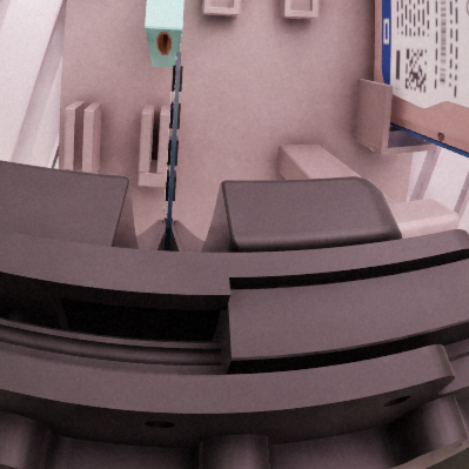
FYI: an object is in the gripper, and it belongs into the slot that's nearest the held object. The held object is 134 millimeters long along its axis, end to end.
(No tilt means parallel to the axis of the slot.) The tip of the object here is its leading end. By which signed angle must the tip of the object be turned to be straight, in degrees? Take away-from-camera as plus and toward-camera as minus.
+8°

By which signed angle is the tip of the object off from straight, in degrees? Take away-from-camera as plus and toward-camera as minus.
-8°

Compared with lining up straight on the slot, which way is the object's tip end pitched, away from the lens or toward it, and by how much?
Toward the lens, 8°

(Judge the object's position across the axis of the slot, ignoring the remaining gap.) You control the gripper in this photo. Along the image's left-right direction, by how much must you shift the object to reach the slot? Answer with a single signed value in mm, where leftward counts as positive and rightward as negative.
+5.3 mm

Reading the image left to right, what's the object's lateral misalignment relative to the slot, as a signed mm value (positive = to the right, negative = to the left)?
+5.3 mm
